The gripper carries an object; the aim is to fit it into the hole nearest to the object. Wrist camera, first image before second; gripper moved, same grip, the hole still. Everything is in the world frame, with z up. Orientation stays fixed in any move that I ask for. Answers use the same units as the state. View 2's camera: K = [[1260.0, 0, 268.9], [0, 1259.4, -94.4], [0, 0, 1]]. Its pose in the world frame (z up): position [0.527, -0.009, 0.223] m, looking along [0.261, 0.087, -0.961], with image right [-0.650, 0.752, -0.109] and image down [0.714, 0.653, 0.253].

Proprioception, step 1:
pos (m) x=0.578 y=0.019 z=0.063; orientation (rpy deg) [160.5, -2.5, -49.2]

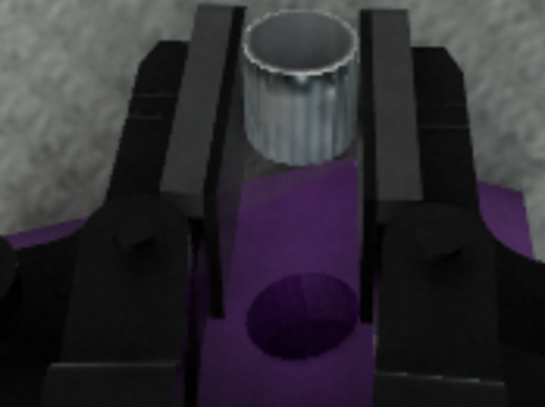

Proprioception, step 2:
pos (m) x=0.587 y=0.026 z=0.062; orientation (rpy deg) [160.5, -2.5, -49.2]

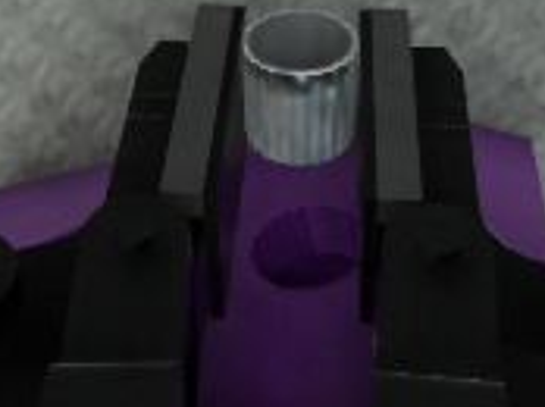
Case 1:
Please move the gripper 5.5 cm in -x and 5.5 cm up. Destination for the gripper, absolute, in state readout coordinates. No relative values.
x=0.532 y=0.026 z=0.117

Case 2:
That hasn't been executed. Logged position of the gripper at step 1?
x=0.578 y=0.019 z=0.063

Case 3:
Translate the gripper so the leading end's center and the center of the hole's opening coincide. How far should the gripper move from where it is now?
x=0.012 y=0.012 z=0.001
